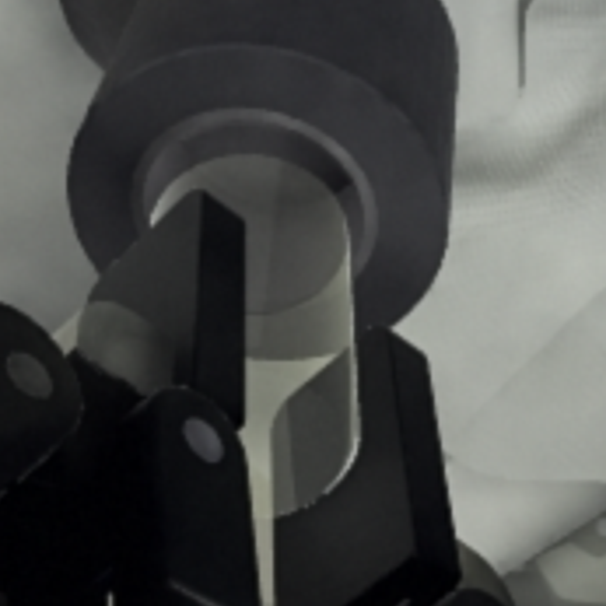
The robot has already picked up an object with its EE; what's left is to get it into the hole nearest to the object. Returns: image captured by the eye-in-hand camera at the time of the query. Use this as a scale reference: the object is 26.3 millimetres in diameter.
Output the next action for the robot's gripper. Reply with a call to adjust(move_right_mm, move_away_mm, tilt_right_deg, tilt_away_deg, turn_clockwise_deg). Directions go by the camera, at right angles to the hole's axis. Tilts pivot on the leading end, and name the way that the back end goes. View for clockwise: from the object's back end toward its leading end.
adjust(-0.3, -0.4, -8, 2, 0)
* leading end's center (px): (248, 237)
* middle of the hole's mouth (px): (252, 213)
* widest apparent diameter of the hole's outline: 224 px
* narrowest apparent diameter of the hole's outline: 179 px
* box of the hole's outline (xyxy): [143, 119, 364, 302]
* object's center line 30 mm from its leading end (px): (246, 391)
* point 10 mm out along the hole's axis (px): (240, 258)
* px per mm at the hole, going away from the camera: 5.9
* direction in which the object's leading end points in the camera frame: [0.09, -0.47, 0.88]
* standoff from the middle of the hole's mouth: 4.8 mm
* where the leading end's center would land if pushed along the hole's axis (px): (253, 216)
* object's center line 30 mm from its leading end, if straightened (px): (210, 391)
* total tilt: 8°
